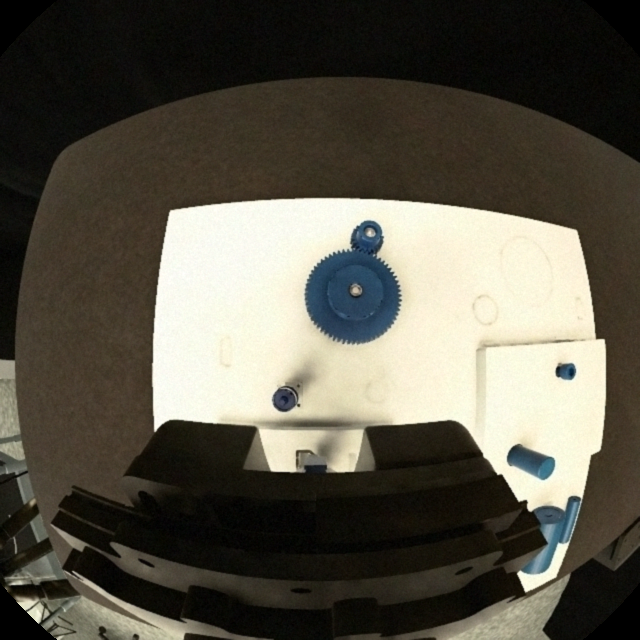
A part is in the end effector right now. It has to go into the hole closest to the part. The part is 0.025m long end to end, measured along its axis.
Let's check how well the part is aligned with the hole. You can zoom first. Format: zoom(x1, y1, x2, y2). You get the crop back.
zoom(270, 420, 370, 520)
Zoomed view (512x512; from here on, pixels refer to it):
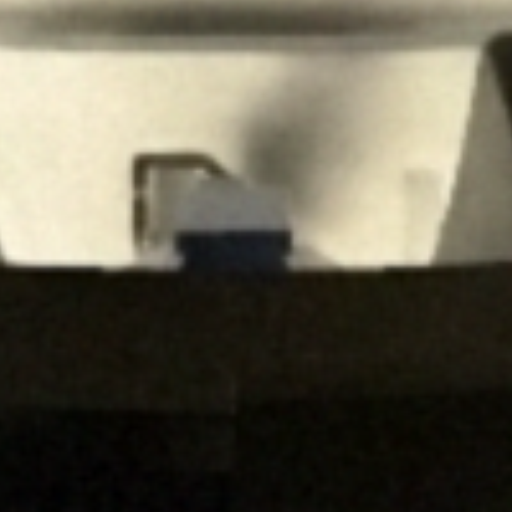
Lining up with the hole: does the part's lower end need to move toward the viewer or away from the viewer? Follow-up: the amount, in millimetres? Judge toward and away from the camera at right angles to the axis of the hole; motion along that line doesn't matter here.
Away, 2 mm
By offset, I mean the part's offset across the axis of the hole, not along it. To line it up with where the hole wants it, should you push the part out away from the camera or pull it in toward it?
Push out
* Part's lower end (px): (236, 242)
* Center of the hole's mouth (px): (189, 235)
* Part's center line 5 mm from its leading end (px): (236, 256)
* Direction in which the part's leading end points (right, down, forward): [-0.01, 0.17, 0.99]
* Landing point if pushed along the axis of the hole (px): (237, 224)
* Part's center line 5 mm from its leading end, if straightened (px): (235, 257)
